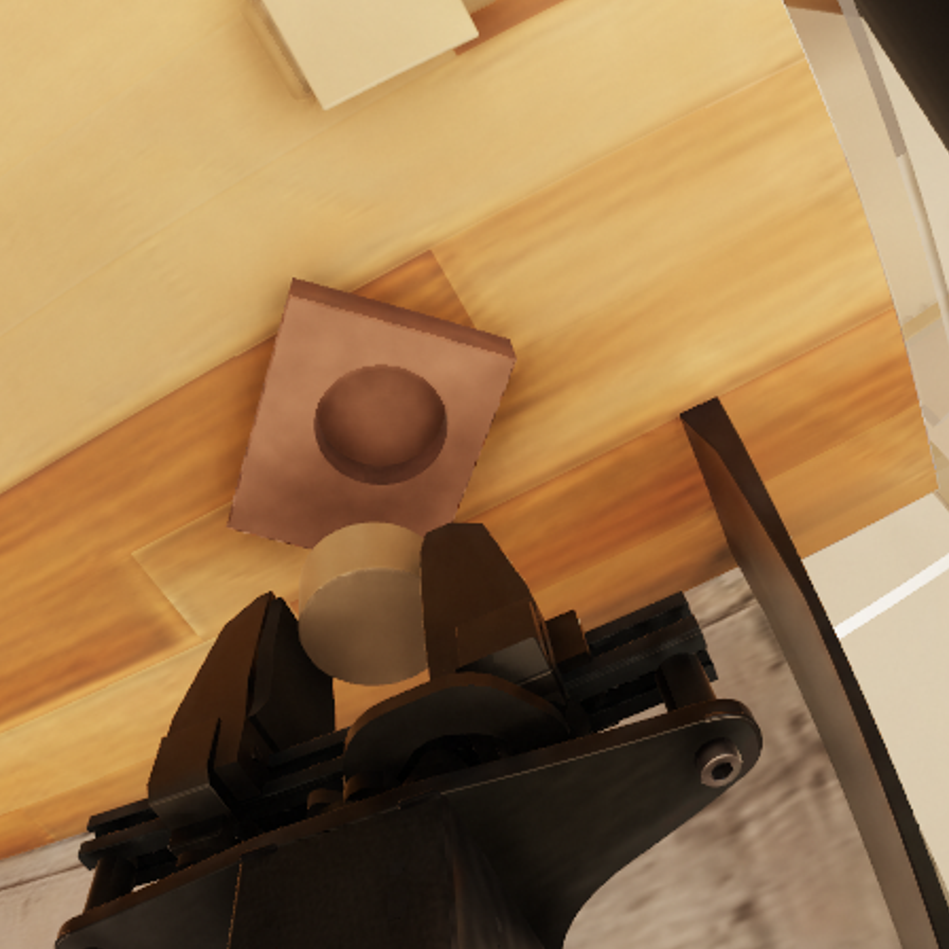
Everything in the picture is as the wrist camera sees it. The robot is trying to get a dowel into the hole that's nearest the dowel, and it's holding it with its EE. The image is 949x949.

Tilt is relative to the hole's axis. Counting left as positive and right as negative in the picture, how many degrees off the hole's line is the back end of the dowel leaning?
-3°
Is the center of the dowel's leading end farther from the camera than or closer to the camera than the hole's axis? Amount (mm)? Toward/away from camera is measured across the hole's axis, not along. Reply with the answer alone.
farther, 16.0 mm
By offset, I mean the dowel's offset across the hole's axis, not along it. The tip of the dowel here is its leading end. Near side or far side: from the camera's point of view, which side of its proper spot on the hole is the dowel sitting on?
Far side
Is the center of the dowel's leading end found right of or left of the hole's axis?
left
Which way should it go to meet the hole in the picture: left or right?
Right
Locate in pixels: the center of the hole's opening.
(380,426)
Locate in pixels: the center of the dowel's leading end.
(372,581)
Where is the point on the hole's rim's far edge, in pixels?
(380,485)
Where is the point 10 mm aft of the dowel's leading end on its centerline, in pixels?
(374,614)
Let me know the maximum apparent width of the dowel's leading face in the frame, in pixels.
145 px
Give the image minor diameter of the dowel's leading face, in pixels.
115 px
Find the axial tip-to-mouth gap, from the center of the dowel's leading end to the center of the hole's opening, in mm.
32.2 mm
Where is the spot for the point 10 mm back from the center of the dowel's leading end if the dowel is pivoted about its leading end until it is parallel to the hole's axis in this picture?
(371,613)
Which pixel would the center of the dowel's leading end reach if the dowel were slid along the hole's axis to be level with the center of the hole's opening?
(373,494)
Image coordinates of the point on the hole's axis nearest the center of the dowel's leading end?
(381,507)
